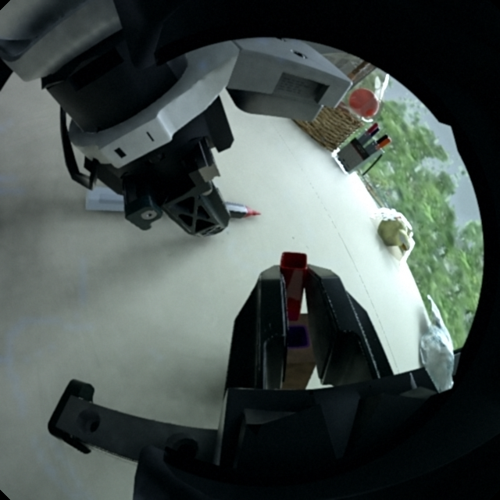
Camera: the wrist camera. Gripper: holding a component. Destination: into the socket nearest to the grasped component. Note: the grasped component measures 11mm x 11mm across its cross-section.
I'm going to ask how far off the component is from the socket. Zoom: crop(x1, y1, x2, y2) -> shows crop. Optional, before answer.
crop(210, 240, 360, 390)
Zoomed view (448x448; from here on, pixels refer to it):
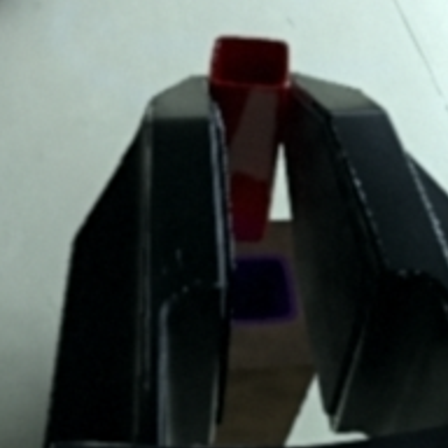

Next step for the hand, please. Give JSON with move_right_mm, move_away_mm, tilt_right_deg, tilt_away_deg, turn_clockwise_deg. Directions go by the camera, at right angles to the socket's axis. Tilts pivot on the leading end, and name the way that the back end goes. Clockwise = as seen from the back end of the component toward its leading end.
{"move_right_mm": 4.4, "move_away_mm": -9.0, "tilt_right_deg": 2, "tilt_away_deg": 4, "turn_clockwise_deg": -12}

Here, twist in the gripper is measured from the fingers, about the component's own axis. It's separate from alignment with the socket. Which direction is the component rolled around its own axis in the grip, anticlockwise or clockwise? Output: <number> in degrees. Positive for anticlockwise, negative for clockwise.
-10
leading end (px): (237, 219)
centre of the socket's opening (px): (251, 288)
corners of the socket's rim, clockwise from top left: (211, 261), (282, 258), (293, 316), (217, 321)
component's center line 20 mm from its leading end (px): (244, 138)
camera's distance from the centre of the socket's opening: 12.2 cm
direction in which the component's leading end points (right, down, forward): [0.06, 0.80, 0.60]
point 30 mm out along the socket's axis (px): (276, 161)
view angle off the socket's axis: 36 degrees
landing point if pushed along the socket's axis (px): (233, 244)
